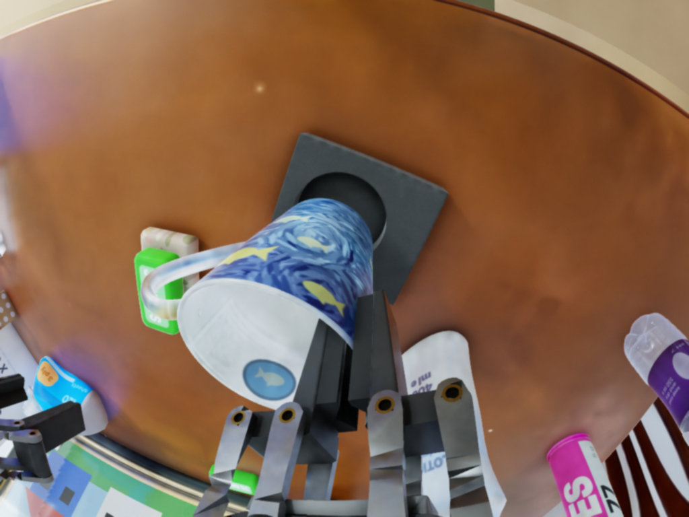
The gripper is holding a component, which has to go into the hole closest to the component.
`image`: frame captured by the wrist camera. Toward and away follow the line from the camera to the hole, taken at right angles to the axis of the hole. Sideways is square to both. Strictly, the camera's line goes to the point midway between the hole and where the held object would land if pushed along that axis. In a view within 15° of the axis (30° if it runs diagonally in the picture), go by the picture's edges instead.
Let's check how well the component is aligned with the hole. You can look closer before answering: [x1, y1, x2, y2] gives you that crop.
[160, 30, 480, 350]
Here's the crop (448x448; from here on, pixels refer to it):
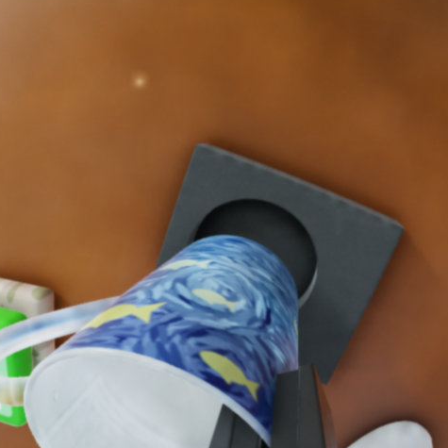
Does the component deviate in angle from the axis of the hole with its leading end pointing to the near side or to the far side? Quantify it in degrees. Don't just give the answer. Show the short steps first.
If it were straight, the component would be seen about 21° from end-on
It's seen about 36° from end-on
Its tail end leans 36 - 21 = 15° to the far side, so its leading end points to the near side
Final answer: 15° to the near side
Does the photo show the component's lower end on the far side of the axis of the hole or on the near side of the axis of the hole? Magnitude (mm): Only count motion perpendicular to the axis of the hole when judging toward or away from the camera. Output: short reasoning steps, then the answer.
Leading end at (233, 292), hole at (249, 265)
Gap along the axis ≈ 18.7 mm
Pushed straight in, it lands at (239, 280)
Its miss has a component of 18.4 px to the far side
Scale that way ≈ 1.79 px/mm
Offset = 18.4 / 1.79 = 10.3 mm
Final answer: 10.3 mm to the far side
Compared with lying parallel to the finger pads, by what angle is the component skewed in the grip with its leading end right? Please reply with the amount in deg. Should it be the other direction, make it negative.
8
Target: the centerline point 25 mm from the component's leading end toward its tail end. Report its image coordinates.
(219, 321)
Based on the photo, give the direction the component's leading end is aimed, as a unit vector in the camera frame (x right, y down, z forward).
[0.23, -0.57, 0.79]
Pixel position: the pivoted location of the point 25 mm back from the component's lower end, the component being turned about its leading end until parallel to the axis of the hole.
(224, 310)
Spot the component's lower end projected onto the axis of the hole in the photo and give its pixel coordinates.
(244, 275)
